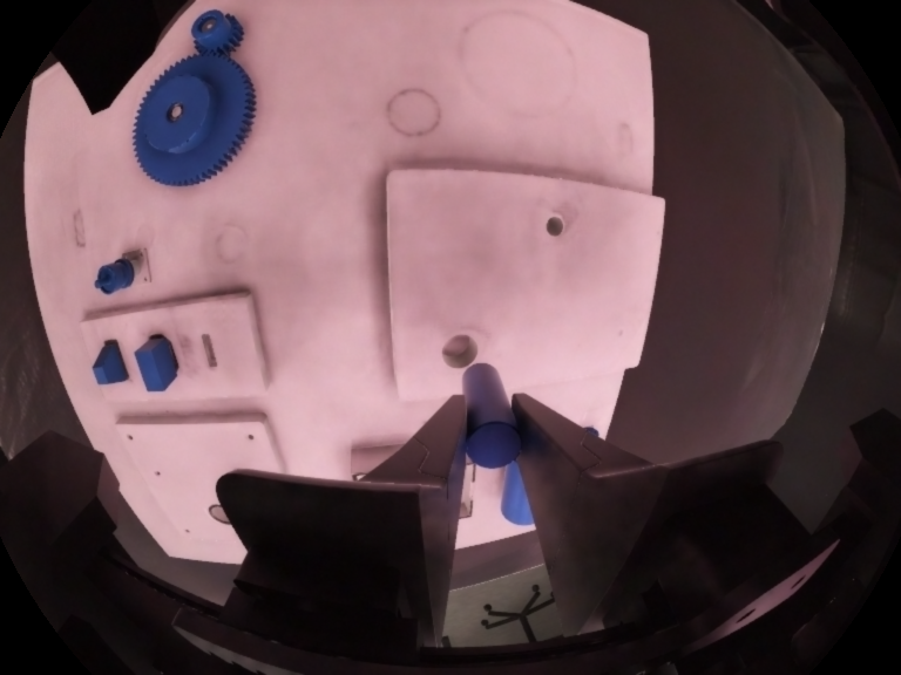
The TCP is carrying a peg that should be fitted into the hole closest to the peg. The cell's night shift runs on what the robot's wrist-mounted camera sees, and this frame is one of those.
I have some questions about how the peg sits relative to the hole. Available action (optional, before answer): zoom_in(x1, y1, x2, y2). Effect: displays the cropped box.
zoom_in(420, 300, 610, 490)
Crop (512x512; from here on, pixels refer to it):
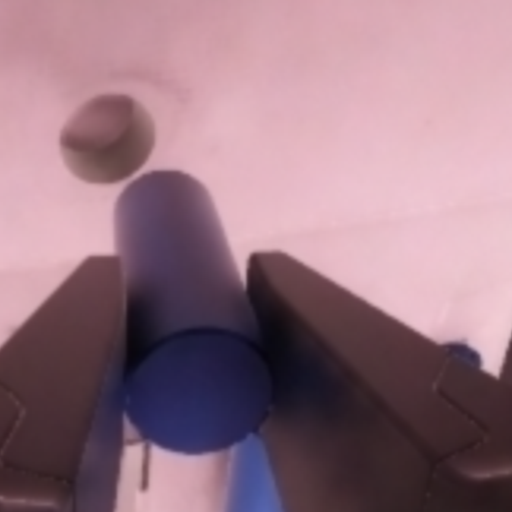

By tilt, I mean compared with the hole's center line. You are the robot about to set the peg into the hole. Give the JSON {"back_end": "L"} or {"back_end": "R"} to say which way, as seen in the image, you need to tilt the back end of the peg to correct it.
{"back_end": "R"}

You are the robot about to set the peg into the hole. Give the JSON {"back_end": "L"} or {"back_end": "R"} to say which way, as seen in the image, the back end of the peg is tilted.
{"back_end": "L"}

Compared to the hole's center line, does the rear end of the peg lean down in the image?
no

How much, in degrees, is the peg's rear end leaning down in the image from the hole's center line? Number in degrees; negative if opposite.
-8.5

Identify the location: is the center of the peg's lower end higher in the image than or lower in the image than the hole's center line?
lower

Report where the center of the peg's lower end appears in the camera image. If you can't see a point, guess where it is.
(164, 217)

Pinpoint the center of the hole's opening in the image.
(108, 140)

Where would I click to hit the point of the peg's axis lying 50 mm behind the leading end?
(200, 395)

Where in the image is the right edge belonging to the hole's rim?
(155, 135)

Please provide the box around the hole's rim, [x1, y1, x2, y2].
[60, 94, 155, 184]

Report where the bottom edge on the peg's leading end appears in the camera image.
(162, 265)

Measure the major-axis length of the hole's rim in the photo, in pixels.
99 px

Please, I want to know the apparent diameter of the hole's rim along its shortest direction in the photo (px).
86 px

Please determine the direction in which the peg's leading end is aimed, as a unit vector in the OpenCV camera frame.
[0.01, -0.25, 0.97]

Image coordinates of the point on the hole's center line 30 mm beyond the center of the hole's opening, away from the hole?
(162, 225)

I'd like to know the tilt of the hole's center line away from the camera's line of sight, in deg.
29.4°

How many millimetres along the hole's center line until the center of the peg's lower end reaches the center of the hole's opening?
24.2 mm

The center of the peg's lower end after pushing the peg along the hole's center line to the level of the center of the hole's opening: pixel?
(121, 150)
